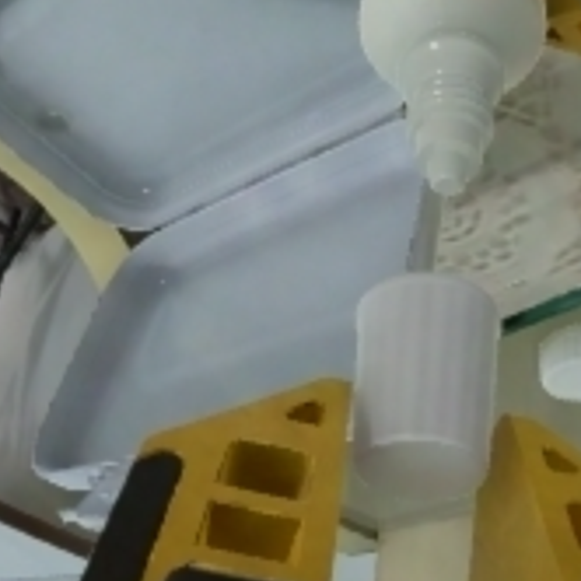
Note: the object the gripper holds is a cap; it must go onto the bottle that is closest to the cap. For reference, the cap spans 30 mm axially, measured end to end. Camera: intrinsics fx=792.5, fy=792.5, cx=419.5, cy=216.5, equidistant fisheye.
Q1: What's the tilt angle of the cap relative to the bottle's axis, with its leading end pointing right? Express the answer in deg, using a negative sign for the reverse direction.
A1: -0.3
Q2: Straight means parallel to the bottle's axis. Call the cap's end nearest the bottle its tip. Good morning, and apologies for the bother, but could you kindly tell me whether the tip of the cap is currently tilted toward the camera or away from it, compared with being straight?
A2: Away
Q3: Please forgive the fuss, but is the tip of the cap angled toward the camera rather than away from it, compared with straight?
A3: No
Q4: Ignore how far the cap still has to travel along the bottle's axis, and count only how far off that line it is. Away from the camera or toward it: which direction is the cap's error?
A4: Away from the camera.
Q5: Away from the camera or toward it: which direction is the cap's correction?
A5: Toward the camera.
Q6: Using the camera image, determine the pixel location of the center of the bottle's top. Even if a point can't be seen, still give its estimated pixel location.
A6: (447, 187)
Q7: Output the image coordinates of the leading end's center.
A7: (428, 319)
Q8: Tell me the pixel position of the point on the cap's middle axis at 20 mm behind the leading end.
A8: (423, 418)
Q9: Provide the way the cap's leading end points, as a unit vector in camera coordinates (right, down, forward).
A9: [0.05, -0.68, 0.73]
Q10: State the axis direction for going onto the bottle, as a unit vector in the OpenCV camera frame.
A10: [0.06, -0.75, 0.66]
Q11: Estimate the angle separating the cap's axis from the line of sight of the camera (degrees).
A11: 50.2
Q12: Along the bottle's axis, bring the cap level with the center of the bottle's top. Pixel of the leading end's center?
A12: (436, 199)
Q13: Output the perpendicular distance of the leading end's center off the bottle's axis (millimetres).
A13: 4.2
